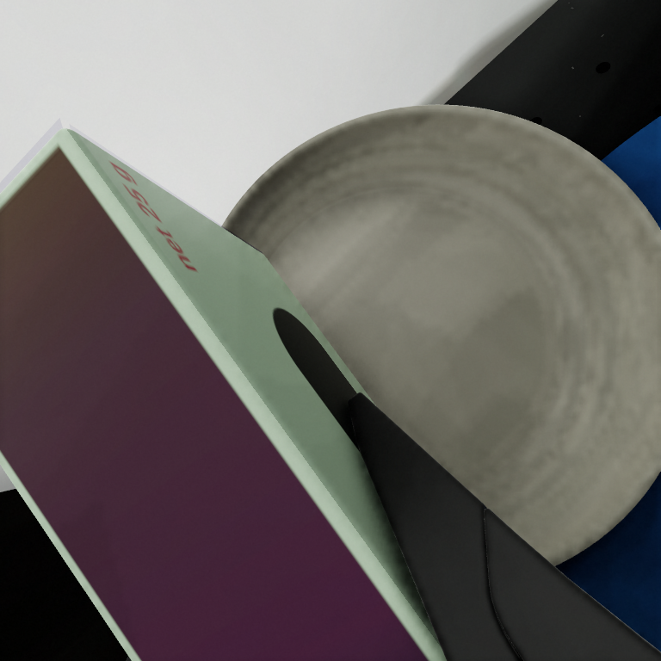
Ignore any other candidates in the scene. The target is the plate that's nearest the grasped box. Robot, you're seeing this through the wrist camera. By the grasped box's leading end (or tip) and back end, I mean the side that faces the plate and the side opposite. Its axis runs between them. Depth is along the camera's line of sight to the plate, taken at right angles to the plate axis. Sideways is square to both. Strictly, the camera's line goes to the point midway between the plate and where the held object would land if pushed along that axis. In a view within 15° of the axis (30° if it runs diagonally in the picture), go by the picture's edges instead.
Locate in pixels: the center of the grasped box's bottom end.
[316, 407]

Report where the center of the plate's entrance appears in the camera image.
[363, 335]

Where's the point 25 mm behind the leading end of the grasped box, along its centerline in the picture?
[300, 440]

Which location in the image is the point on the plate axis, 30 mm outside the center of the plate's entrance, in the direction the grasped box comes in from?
[345, 334]

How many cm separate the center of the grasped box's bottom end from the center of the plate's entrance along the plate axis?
Can't tell exactly when looking along the axis: about 1.1 to 2.3 cm. A side view would help.

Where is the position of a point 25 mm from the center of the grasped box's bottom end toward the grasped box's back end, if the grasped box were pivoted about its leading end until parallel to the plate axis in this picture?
[283, 430]

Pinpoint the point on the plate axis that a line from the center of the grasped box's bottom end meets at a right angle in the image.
[354, 335]

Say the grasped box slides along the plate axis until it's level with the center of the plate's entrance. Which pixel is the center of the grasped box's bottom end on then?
[331, 397]

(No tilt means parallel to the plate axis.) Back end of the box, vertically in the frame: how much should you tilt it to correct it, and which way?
9.4°, up

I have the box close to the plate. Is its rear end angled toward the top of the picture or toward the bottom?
Bottom

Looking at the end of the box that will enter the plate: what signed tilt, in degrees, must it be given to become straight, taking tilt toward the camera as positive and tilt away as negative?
8.8°

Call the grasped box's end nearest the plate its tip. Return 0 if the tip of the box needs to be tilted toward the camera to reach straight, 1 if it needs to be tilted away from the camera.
0

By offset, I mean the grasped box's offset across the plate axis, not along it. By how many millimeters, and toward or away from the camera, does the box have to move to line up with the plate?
24 mm toward the camera.
